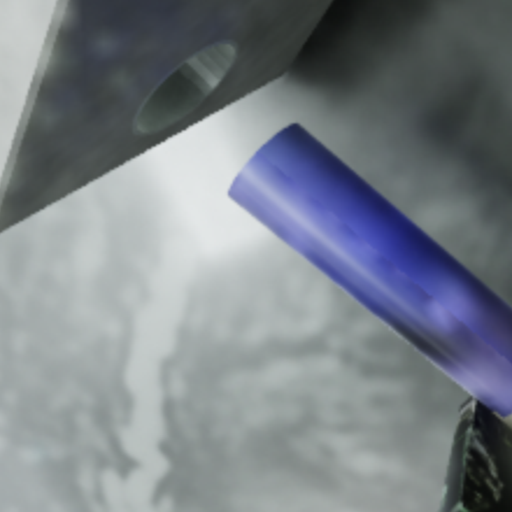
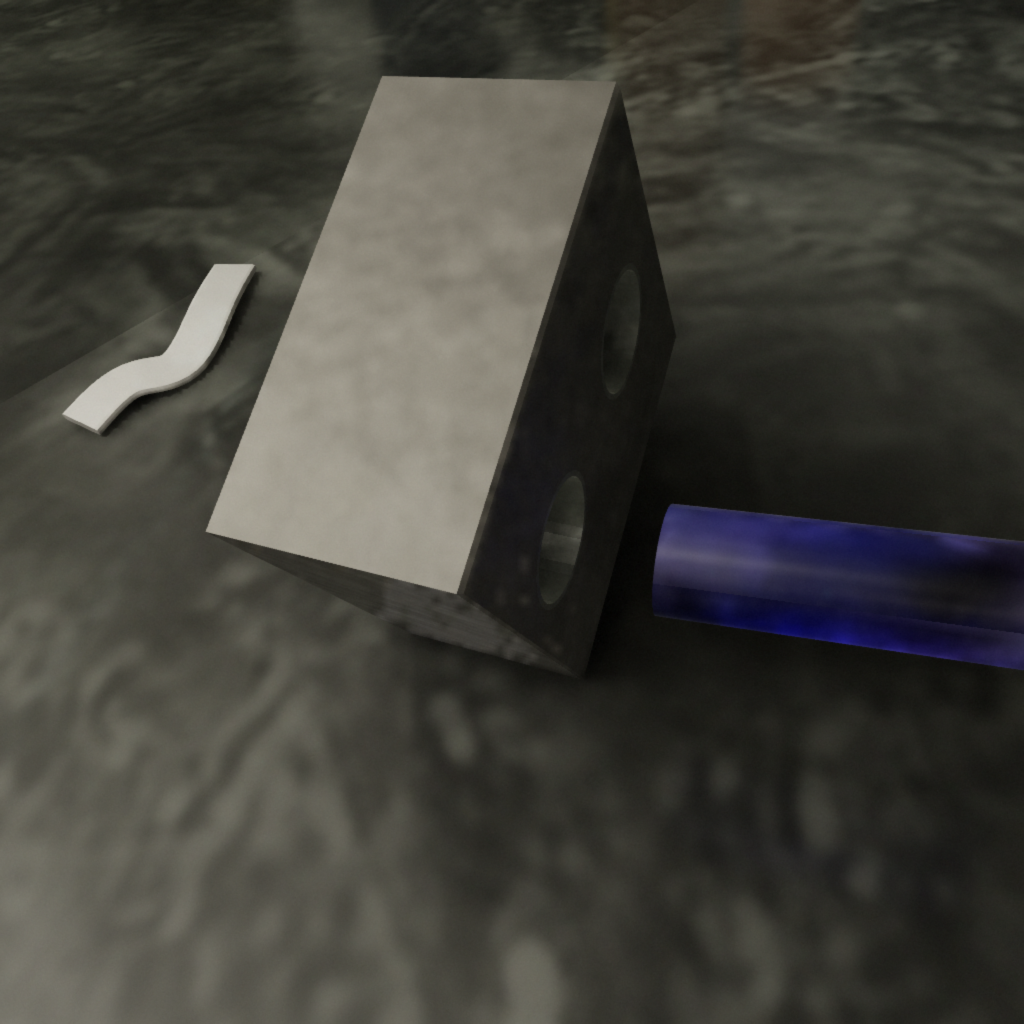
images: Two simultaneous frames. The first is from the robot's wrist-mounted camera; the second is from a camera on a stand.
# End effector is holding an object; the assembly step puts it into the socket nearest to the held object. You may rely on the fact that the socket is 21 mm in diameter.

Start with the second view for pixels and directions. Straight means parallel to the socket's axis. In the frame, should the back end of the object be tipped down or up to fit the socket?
down
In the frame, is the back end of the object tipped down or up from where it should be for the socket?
up
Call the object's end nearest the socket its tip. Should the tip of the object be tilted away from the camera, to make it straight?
Yes
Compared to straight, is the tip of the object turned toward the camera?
Yes
